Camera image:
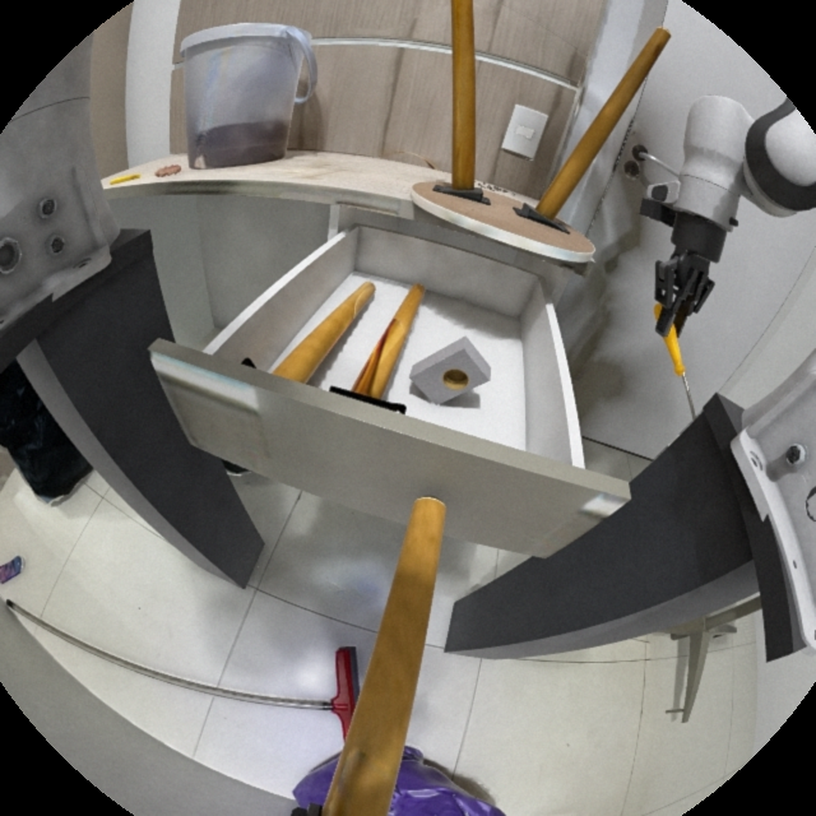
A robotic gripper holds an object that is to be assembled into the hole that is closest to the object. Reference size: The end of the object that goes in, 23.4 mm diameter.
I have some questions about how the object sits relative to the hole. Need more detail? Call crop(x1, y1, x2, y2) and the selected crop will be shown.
crop(220, 250, 650, 680)
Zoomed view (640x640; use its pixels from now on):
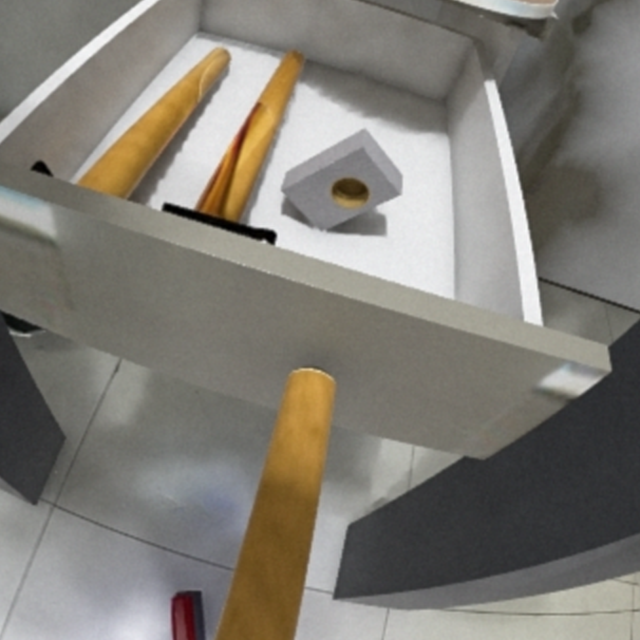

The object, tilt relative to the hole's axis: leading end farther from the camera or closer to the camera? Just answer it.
farther

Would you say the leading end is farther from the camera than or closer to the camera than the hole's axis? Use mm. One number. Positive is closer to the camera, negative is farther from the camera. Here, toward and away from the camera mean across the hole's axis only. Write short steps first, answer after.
Leading end at (313,373), hole at (350,193)
Gap along the axis ≈ 148.7 mm
Pushed straight in, it lands at (351,178)
Its miss has a component of 14.4 px closer to the camera
Scale that way ≈ 1.13 px/mm
Offset = 14.4 / 1.13 = 12.7 mm
Answer: 12.7

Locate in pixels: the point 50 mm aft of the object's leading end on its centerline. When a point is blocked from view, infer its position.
(294,467)

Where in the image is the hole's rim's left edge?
(331,189)

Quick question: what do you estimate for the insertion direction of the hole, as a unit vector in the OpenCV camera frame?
[0.22, -0.70, 0.68]

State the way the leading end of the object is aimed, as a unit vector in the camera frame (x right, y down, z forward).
[0.19, -0.63, 0.75]

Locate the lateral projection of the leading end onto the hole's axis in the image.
(312,385)
